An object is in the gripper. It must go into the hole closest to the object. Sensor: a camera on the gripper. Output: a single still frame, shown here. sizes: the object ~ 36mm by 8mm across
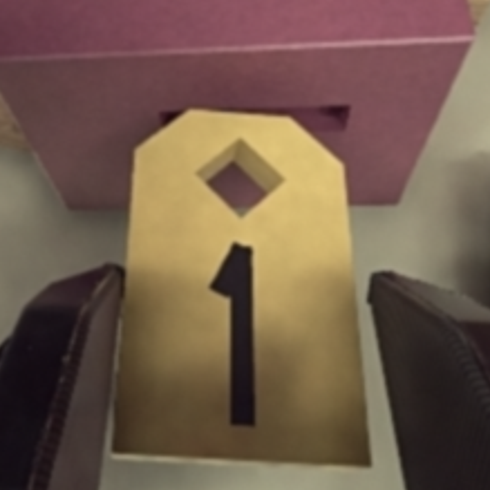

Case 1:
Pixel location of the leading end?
[236, 124]

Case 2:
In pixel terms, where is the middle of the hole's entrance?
[253, 121]

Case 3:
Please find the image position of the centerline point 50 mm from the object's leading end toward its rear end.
[238, 411]

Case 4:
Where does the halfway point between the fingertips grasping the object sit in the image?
[238, 295]

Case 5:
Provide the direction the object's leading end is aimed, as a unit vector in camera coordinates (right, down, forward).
[0.04, -0.88, 0.47]

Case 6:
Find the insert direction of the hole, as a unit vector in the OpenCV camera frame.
[0.04, -0.88, 0.46]

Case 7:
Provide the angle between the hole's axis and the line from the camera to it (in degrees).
57.0 deg

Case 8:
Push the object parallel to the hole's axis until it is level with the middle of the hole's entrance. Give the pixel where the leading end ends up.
[235, 91]

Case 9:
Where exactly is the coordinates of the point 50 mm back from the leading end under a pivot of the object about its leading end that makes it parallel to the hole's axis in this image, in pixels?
[240, 411]

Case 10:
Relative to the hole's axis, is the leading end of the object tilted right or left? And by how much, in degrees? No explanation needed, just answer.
Right, 0.4 deg

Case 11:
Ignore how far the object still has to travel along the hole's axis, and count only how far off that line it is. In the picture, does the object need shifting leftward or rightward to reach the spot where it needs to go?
It needs shifting rightward.

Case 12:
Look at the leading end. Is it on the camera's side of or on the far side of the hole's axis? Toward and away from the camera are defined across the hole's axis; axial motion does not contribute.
Camera's side

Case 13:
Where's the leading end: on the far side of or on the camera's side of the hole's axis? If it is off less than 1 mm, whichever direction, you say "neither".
Camera's side

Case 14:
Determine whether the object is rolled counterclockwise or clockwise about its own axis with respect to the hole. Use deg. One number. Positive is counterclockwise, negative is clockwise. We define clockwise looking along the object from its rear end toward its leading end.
-10.7

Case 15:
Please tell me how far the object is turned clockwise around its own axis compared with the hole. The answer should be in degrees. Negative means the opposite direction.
10.7

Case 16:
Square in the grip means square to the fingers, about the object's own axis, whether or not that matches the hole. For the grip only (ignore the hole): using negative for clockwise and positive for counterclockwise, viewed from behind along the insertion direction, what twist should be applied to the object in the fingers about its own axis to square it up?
5.3°

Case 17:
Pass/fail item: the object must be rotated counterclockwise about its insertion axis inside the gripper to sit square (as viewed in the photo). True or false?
True
